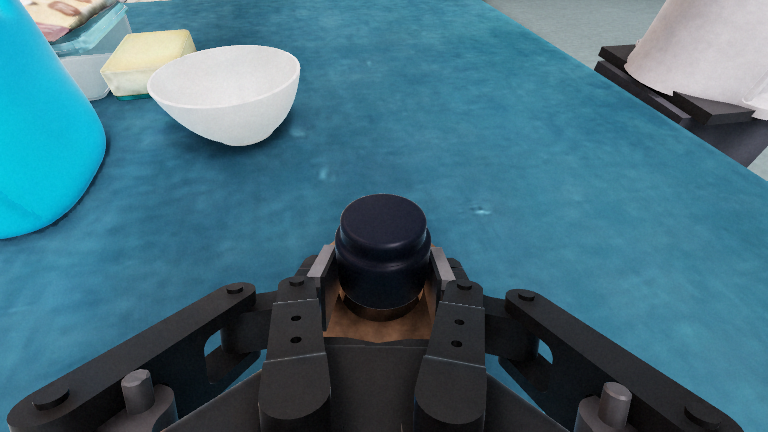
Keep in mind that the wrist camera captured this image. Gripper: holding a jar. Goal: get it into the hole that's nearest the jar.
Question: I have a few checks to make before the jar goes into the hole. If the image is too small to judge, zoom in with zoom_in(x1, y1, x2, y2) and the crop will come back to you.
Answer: zoom_in(310, 190, 480, 360)
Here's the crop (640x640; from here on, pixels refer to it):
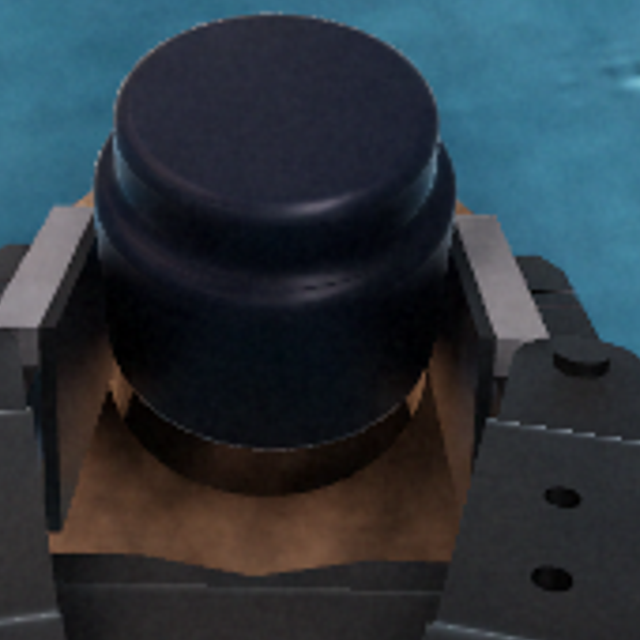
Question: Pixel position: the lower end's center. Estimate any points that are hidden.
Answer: (272, 322)
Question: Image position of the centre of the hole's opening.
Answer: (267, 348)
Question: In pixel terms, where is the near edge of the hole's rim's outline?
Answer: (268, 496)
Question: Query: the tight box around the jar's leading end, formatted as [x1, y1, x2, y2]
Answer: [109, 211, 434, 457]
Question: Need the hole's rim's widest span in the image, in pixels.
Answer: 318 px
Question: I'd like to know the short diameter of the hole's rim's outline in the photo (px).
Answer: 272 px
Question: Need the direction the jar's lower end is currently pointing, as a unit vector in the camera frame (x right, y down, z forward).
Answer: [-0.02, 0.79, 0.62]
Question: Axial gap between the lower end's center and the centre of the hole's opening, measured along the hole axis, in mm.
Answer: 9.4 mm
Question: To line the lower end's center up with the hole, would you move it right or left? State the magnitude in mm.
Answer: Left, 0.6 mm
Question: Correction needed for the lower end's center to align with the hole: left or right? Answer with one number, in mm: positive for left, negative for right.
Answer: 0.6
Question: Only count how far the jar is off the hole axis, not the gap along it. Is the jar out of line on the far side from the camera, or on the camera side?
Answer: On the camera side, 2.4 mm.
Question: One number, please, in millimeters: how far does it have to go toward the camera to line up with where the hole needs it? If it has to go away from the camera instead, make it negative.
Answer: -2.4 mm
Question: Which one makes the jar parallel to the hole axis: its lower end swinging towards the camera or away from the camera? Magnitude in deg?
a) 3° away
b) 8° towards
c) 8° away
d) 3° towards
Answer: c
